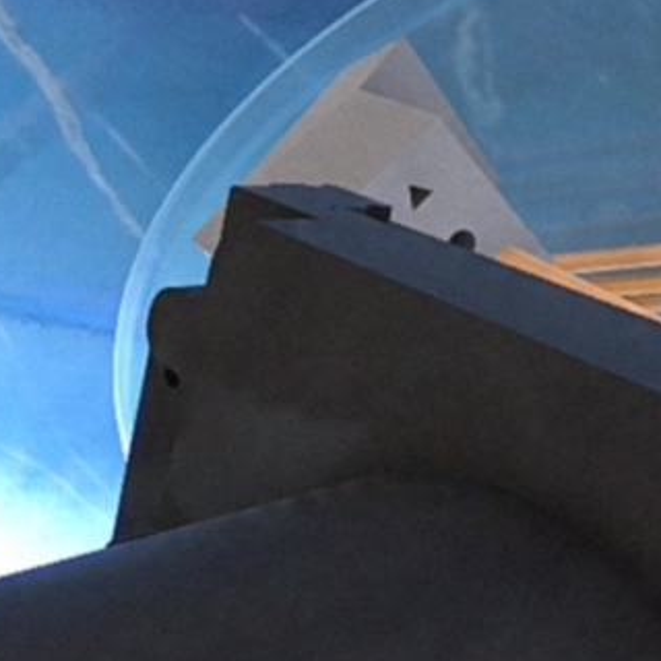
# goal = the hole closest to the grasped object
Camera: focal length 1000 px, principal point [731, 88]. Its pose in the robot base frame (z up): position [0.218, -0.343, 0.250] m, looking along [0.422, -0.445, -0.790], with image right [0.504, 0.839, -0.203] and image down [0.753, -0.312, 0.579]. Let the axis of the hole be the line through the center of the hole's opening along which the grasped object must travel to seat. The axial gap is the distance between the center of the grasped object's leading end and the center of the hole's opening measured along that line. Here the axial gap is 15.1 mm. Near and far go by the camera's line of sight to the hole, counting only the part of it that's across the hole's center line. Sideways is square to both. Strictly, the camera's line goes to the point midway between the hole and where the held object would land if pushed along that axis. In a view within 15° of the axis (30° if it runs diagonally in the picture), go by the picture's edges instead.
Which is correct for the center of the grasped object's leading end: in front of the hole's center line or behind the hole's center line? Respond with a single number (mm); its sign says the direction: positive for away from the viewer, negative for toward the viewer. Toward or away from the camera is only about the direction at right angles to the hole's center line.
+3.2

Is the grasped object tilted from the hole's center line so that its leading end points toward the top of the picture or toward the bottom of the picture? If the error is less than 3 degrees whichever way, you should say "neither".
neither

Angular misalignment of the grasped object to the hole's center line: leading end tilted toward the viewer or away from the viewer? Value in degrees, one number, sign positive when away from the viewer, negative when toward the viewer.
+0.2

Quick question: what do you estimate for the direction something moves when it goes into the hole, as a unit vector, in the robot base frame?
[-0.17, -0.85, -0.49]

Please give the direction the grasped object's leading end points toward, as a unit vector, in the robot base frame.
[-0.17, -0.85, -0.49]

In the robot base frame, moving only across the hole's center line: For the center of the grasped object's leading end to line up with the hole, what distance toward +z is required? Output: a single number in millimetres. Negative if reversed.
+2.4

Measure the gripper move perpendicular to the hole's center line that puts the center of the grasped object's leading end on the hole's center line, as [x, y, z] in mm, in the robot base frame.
[-2.4, -0.9, 2.4]

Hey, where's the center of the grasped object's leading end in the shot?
[506, 260]

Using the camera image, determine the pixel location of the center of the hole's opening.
[461, 245]

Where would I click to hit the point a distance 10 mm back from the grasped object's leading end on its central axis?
[529, 271]

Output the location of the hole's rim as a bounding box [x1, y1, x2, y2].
[446, 229, 475, 260]

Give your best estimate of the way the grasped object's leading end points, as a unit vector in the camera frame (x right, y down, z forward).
[-0.70, -0.15, 0.70]

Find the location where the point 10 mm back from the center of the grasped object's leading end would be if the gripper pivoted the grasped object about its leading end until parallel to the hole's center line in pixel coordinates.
[529, 271]

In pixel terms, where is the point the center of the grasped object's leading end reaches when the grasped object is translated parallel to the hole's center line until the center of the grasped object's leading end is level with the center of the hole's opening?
[473, 244]
